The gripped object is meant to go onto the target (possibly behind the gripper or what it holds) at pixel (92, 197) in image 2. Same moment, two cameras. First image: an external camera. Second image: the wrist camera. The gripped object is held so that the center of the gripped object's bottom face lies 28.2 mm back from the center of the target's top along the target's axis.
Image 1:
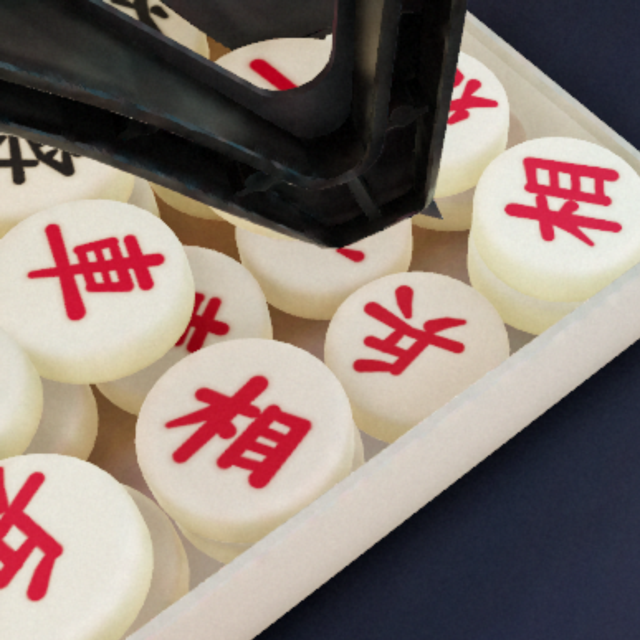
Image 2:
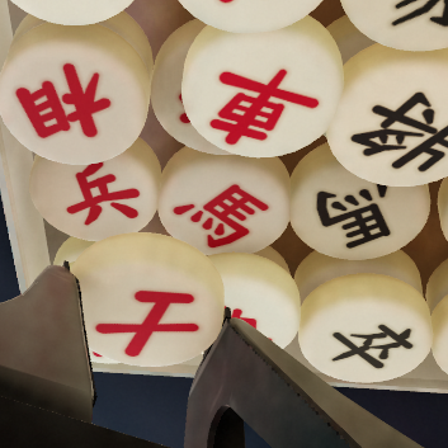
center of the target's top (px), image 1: x=417, y=340
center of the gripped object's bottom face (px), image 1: x=303, y=164
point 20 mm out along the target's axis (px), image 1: x=417, y=253
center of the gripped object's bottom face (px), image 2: x=146, y=281
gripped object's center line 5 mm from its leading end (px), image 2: x=144, y=303
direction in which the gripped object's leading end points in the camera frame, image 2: [0.13, -0.71, 0.69]
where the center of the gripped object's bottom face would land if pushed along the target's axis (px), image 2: x=161, y=176
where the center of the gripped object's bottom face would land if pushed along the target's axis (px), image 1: x=321, y=299
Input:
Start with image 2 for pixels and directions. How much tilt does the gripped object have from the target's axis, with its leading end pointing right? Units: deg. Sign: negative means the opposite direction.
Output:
-1
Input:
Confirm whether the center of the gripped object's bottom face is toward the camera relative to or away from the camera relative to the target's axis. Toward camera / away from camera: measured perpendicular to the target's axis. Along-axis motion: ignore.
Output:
toward
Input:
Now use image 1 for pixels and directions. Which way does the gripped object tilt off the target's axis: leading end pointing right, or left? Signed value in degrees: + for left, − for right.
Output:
1
